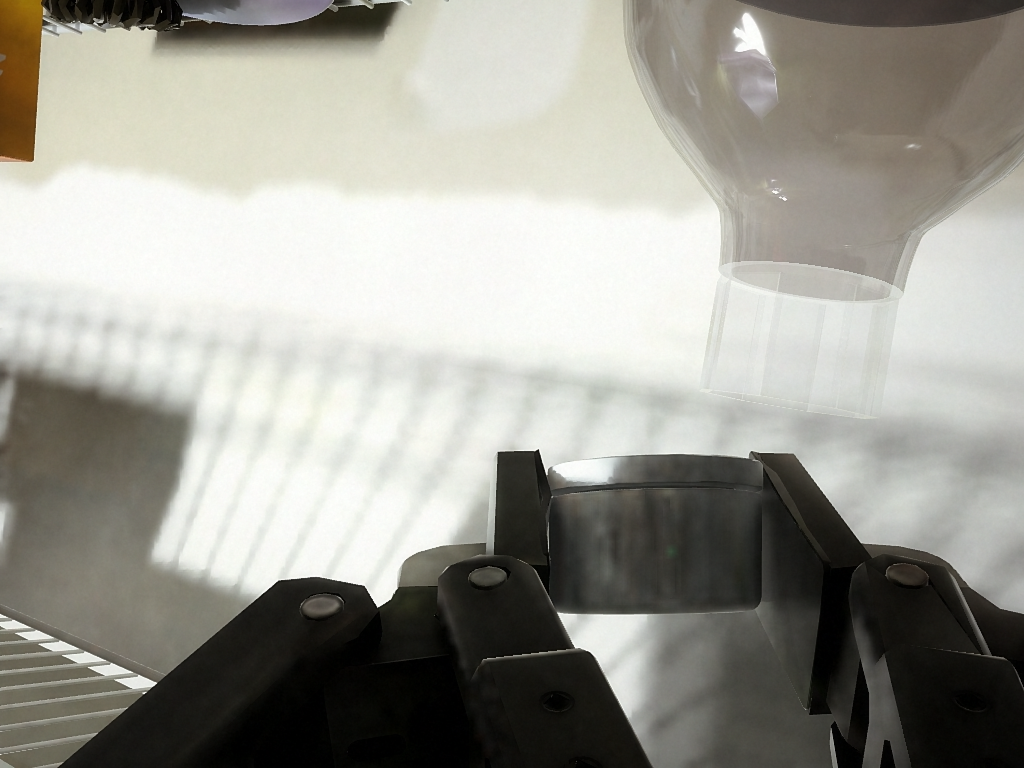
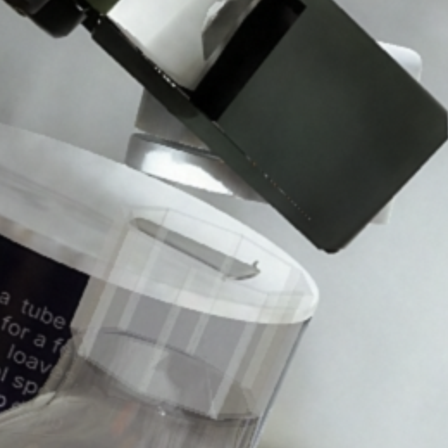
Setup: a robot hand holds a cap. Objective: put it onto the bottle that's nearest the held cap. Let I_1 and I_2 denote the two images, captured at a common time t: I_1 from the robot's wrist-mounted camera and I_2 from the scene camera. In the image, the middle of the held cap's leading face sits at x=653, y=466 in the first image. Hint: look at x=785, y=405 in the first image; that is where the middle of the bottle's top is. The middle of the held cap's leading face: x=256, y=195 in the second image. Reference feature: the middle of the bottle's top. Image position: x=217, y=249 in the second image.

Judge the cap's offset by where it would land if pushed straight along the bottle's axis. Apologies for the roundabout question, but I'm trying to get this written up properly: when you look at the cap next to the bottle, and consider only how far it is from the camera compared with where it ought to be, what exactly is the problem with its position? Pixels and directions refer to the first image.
It's too close to the camera
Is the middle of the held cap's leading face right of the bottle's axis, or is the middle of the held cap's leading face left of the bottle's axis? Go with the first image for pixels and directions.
Left
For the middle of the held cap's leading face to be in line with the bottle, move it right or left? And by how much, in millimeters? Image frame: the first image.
Right, 17.0 mm
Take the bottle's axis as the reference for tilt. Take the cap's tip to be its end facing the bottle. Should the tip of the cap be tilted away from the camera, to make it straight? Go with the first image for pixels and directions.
No
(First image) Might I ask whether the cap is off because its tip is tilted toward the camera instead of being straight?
No
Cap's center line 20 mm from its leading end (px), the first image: x=658, y=607
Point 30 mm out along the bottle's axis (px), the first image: x=749, y=608
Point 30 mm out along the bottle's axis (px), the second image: x=310, y=27
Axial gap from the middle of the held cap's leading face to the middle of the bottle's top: 12.3 mm
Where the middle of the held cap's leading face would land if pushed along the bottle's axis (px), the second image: x=217, y=288
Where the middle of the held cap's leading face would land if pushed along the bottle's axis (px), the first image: x=668, y=383
